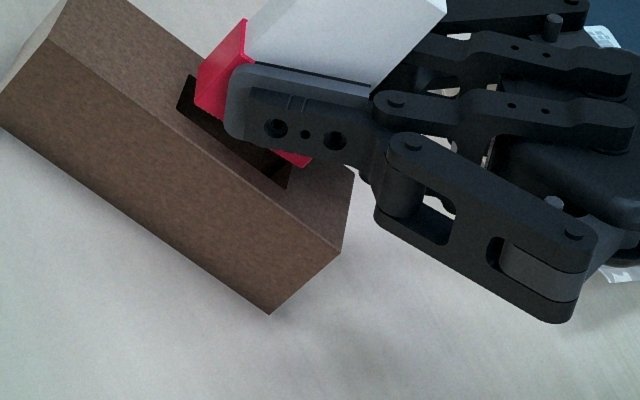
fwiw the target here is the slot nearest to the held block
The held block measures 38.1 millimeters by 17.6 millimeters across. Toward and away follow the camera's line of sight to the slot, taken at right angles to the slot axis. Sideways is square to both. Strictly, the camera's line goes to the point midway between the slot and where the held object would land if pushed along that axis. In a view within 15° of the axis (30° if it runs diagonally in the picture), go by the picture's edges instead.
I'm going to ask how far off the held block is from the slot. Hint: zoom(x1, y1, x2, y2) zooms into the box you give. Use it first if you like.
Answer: zoom(180, 0, 470, 290)
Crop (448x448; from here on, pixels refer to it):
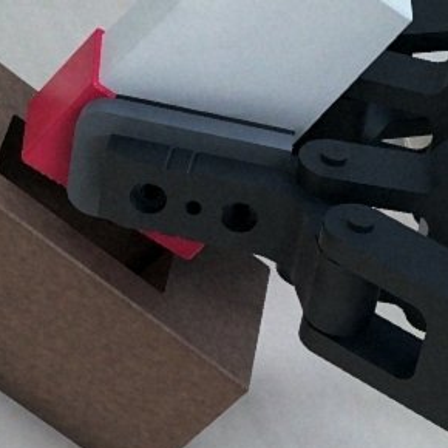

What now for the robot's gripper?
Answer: Twist the held block 8.9 degrees clockwise, as seen from its back end. Then slide it straight in.

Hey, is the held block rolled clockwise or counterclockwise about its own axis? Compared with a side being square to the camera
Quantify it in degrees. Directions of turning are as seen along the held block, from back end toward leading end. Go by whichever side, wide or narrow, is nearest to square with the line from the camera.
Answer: 24.1 degrees counterclockwise

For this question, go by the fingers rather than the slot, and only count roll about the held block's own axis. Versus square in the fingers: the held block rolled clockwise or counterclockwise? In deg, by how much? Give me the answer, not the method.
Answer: 9.1 degrees counterclockwise
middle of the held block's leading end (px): [108, 182]
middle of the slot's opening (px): [88, 203]
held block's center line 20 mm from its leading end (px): [174, 114]
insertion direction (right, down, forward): [-0.63, 0.57, 0.52]
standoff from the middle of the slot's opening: 6.3 mm
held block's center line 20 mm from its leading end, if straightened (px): [175, 114]
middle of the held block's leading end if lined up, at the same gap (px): [108, 183]
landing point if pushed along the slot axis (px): [88, 202]
